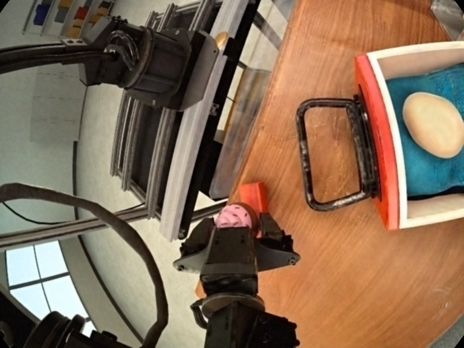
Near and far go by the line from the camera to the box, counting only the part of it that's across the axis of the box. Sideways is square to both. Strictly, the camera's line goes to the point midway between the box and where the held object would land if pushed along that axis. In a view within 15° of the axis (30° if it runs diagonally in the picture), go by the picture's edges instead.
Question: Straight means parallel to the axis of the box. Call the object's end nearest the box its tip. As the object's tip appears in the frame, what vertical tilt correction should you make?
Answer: Tip tilted up
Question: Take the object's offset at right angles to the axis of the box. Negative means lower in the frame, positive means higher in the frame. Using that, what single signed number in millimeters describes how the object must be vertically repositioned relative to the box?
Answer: +2.3 mm
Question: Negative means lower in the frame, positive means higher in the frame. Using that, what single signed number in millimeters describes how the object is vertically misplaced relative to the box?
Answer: -2.3 mm
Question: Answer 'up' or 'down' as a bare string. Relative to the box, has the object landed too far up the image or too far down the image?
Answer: down
